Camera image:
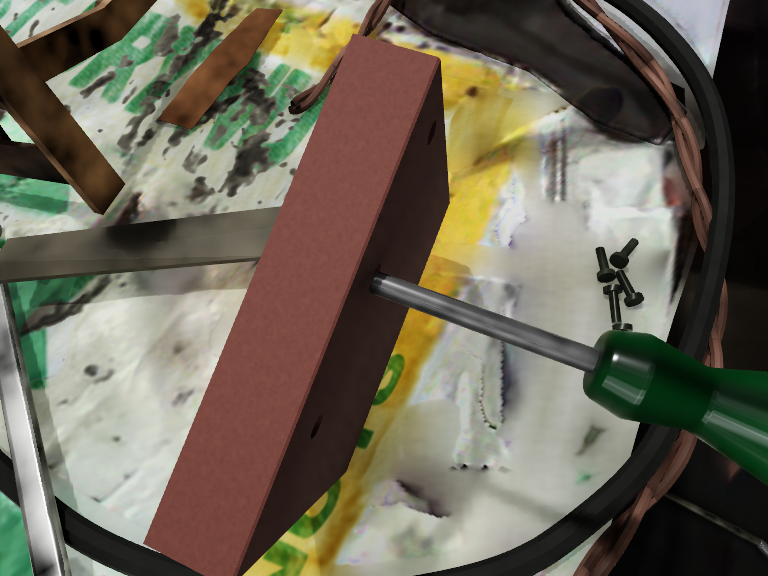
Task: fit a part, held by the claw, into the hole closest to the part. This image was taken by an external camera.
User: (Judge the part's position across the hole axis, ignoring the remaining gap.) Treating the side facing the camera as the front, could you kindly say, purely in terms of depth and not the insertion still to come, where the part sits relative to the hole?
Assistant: In front of it
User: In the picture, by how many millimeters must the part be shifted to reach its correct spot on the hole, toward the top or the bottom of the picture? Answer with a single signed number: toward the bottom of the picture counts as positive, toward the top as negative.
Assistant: -1.4 mm
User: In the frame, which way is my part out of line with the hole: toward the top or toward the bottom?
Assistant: bottom
